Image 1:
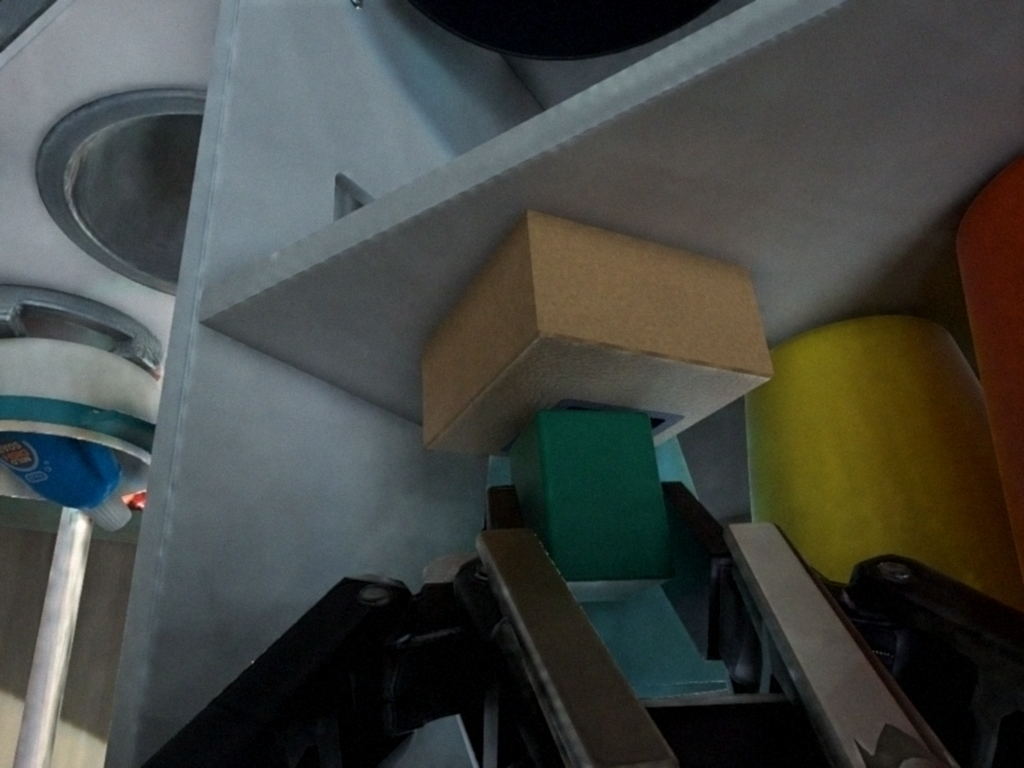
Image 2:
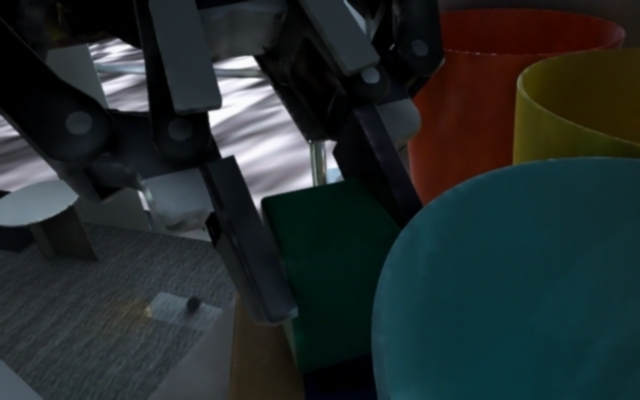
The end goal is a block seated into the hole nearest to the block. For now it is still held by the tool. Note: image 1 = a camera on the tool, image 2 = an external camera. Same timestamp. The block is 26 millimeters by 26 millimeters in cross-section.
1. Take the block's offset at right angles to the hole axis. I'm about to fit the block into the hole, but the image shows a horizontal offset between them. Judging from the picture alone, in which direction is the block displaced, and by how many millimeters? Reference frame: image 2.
Left, 8.2 mm.
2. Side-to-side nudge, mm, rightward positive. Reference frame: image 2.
8.2 mm
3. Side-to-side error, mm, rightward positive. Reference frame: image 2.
-8.2 mm
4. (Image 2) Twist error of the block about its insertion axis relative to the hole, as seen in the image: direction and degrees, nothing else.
counterclockwise 12°
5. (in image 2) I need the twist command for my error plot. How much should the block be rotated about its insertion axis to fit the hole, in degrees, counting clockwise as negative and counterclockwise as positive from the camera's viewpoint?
-12°
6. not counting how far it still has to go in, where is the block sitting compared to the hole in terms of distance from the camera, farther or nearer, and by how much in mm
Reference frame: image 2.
farther, 4.6 mm
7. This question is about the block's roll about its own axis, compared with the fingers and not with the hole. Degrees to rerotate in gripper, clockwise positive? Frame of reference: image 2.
-10°
